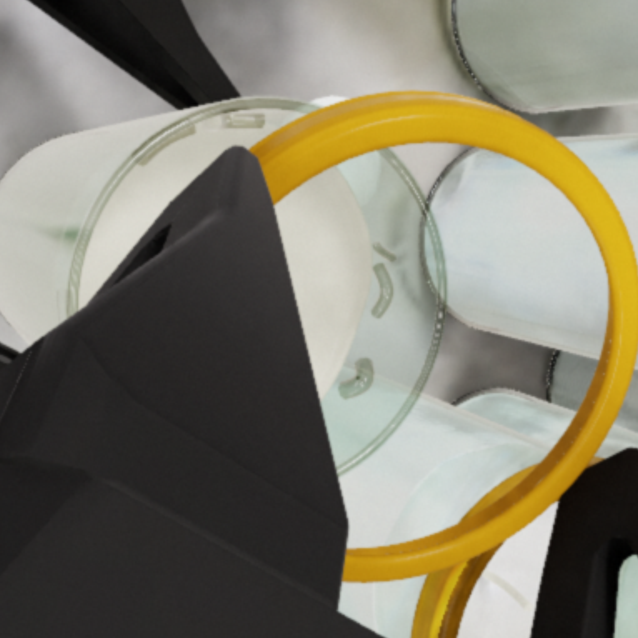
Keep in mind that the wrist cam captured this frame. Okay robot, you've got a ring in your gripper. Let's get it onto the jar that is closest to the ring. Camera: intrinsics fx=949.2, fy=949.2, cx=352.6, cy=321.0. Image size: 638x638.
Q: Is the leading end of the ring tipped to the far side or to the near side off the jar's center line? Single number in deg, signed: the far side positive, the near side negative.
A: 4
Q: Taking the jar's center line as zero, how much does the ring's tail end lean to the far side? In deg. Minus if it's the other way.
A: -4
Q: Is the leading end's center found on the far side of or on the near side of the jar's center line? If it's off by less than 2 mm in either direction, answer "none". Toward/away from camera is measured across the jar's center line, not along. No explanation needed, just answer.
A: Far side
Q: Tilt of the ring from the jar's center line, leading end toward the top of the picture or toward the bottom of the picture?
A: Up
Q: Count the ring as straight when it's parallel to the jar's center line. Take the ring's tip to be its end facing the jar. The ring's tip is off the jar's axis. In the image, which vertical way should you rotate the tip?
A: Down
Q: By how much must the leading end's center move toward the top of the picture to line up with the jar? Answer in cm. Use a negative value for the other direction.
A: 0.00
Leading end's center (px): (396, 344)
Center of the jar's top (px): (276, 304)
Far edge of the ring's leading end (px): (586, 410)
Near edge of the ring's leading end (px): (160, 262)
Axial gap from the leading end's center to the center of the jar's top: 2.56 cm
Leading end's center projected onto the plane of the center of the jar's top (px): (326, 321)
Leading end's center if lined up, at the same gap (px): (340, 325)
